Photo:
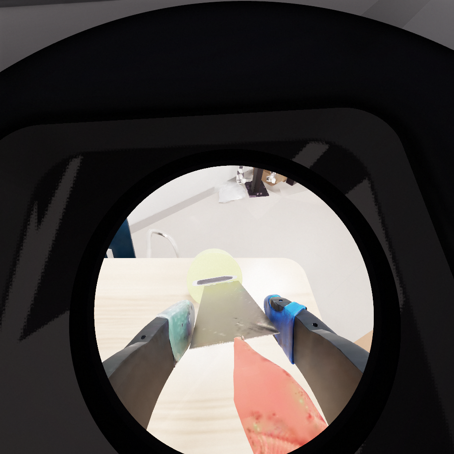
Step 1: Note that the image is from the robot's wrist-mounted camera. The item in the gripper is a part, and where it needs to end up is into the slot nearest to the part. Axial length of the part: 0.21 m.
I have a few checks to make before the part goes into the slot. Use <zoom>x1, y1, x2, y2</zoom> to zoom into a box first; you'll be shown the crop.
<zoom>120, 240, 290, 410</zoom>
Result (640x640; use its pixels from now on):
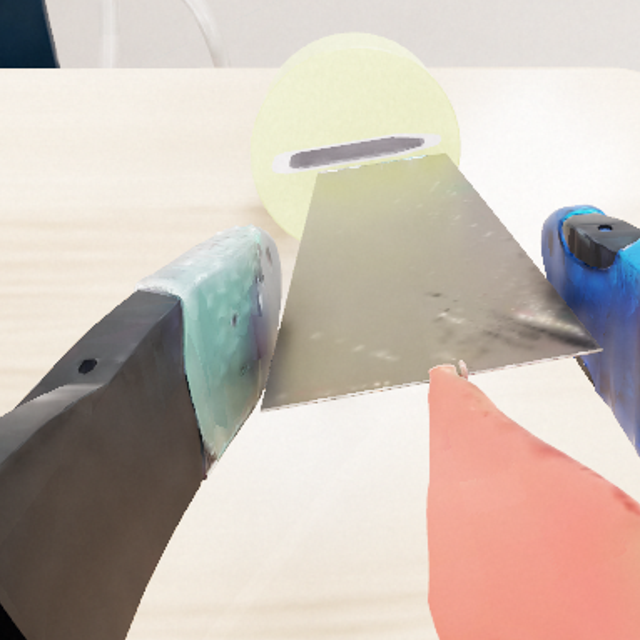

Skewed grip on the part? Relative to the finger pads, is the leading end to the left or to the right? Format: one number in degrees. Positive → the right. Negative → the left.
-6

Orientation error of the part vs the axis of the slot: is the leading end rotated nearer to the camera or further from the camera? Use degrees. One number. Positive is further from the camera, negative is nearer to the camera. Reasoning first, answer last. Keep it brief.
If it were straight, the part would be seen about 18° from end-on
It's seen about 10° from end-on
Its tail end leans 18 - 10 = 8° nearer to the camera, so its leading end points further from the camera
Answer: 8

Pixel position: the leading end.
(382, 163)

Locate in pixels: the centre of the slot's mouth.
(357, 151)

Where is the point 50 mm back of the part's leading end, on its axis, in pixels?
(394, 195)

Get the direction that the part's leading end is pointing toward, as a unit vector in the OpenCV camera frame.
[-0.10, 0.12, 0.99]

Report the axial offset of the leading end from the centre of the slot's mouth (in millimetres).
19.6 mm

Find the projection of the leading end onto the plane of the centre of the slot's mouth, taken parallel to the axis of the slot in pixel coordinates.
(377, 146)
